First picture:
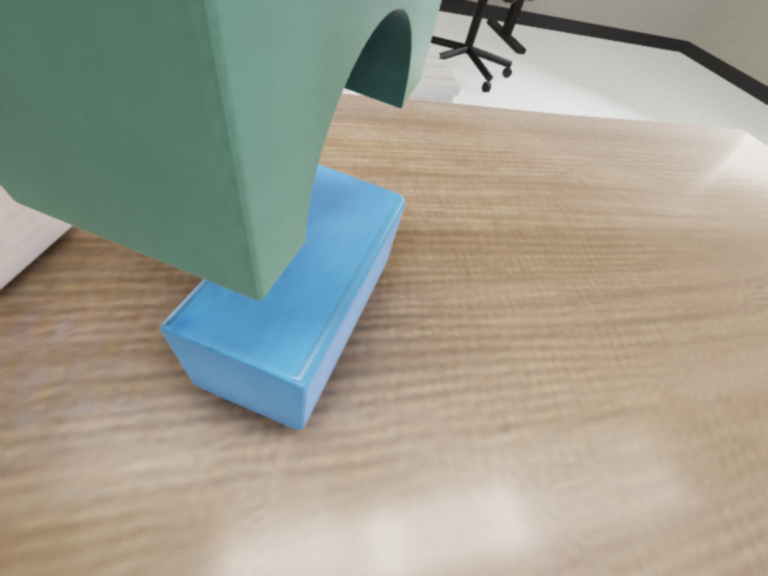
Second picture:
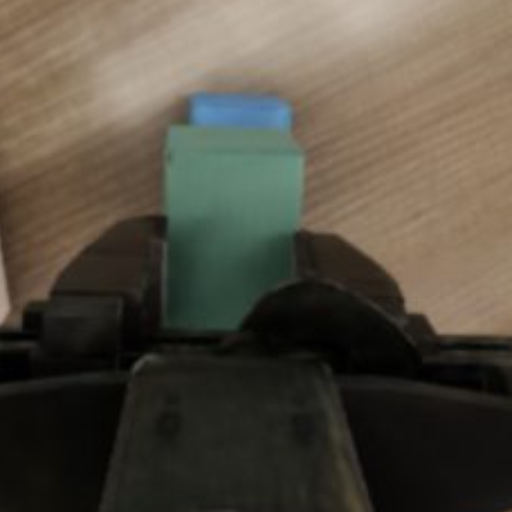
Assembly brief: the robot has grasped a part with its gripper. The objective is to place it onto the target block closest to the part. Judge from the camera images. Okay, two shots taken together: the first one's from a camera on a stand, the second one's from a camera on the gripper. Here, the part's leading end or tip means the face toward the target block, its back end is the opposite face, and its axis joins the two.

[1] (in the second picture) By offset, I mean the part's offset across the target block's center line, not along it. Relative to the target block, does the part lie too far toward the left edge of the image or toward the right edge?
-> It lies too far toward the left edge.

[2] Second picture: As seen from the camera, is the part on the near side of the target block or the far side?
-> far

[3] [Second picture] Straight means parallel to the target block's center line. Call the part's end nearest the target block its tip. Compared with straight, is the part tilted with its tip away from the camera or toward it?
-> It's tilted with its tip toward the camera.

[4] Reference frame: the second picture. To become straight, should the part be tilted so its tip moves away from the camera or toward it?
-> It should be tilted so its tip moves away from the camera.

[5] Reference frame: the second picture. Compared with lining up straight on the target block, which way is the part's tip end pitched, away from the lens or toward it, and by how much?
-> Toward the lens, 2°
